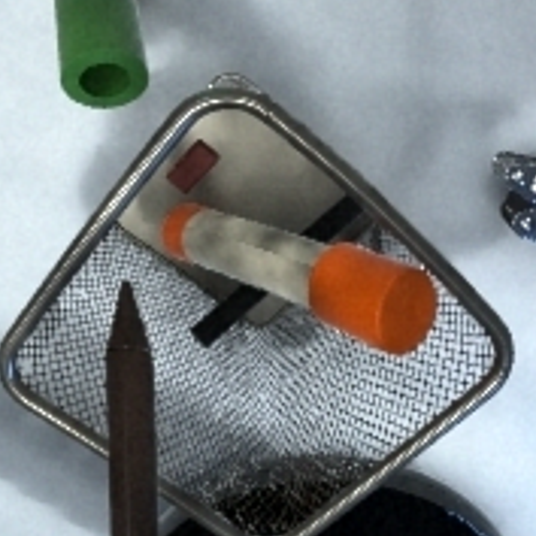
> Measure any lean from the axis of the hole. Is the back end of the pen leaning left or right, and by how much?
Left, 2°
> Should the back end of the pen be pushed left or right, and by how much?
Right, 2°
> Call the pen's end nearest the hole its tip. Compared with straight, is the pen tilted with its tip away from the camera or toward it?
It's tilted with its tip toward the camera.
